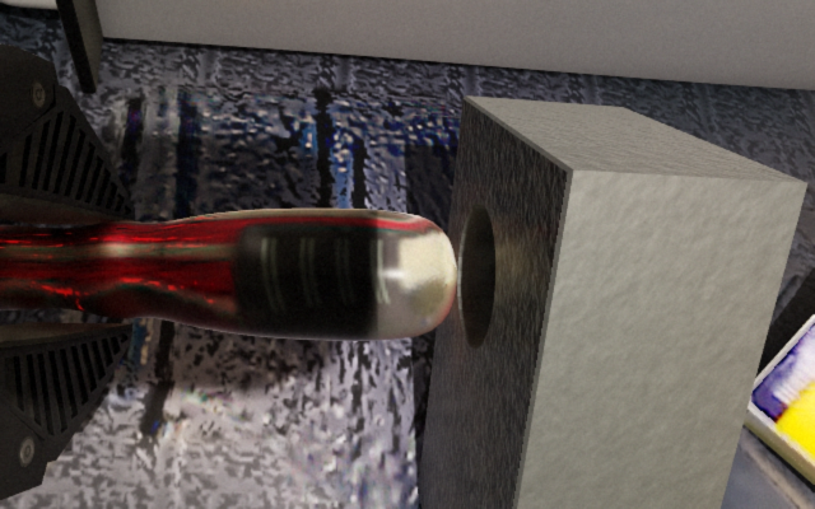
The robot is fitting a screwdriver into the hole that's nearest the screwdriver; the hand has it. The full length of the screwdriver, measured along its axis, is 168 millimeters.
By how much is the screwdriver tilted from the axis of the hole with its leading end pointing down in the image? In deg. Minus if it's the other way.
-1
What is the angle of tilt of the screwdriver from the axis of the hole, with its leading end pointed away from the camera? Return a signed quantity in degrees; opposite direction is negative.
-13
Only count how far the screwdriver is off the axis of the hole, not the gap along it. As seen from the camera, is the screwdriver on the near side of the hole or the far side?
far
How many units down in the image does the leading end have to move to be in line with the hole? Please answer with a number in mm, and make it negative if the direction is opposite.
0
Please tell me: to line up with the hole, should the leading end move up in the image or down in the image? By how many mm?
0 mm
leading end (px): [457, 277]
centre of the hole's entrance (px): [475, 275]
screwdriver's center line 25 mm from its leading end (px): [354, 275]
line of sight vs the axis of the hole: 75°
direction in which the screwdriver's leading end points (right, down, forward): [1.00, 0.02, -0.04]
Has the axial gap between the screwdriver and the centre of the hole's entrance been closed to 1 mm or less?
yes
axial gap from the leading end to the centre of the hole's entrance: 1 mm
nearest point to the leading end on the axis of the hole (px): [471, 275]
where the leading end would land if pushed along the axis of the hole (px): [460, 277]
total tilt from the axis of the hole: 13°
